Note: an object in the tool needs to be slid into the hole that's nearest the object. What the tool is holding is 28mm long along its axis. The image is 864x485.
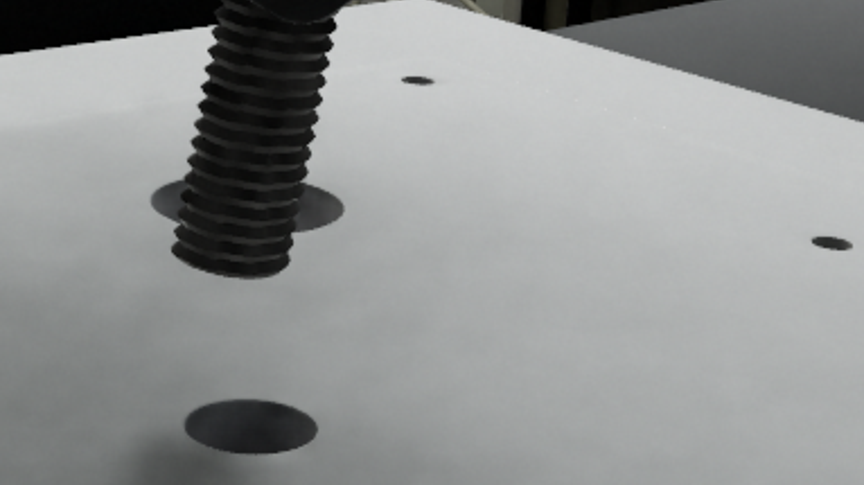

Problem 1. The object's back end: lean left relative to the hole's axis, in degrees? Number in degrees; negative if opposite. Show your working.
Lower end at (229, 260)
10 mm back along its center line: (256, 122)
If it were straight, that would be at (236, 120)
The difference has a component of 20.2 px right
At about 14.87 px/mm, that's 20.2 / 14.87 = 1.4 mm
Its back end leans asin(1.4 / 10) = 8° that way, so its lower end points left
So: -8
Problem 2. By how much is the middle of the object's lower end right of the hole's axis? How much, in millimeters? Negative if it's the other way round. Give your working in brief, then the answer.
Lower end at (229, 260), hole at (251, 425)
Gap along the axis ≈ 10.0 mm
Pushed straight in, it lands at (223, 393)
Its miss has a component of 29.3 px left
Scale that way ≈ 14.51 px/mm
Offset = 29.3 / 14.51 = 2.0 mm
So: -2.0
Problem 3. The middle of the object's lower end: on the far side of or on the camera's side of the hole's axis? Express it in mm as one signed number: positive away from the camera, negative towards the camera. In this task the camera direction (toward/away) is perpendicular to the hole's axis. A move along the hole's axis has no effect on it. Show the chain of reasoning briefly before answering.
Lower end at (229, 260), hole at (251, 425)
Gap along the axis ≈ 10.0 mm
Pushed straight in, it lands at (223, 393)
Its miss has a component of 30.4 px away from the camera
Scale that way ≈ 5.78 px/mm
Offset = 30.4 / 5.78 = 5.3 mm
So: 5.3
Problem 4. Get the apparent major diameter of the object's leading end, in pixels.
119 px
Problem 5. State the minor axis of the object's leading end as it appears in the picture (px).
36 px
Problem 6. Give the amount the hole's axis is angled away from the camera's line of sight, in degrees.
66°
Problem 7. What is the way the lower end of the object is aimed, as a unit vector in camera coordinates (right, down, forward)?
[-0.21, 0.94, 0.26]
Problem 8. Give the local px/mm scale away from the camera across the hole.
6.0
